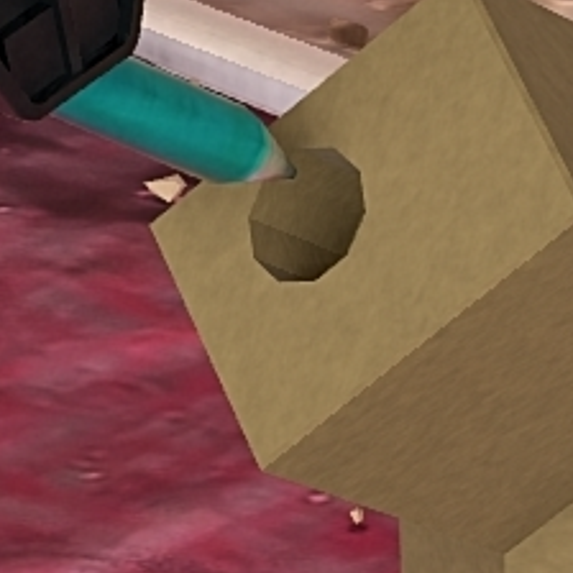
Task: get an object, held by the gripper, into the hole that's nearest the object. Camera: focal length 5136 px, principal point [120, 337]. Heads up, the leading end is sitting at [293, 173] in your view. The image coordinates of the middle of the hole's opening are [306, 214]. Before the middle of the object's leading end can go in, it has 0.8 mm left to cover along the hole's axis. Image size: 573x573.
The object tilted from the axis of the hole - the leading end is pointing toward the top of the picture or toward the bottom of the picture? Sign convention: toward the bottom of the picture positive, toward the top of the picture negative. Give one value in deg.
0

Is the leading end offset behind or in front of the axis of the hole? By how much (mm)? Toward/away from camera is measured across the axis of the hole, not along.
2.5 mm behind

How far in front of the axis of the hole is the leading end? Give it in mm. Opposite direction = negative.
-2.5

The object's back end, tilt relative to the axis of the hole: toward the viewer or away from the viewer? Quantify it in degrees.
1° away

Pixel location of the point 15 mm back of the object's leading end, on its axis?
[184, 127]

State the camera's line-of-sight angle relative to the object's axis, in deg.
41

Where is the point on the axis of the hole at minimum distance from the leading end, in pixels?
[301, 212]

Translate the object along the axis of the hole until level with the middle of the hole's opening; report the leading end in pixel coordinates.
[298, 175]
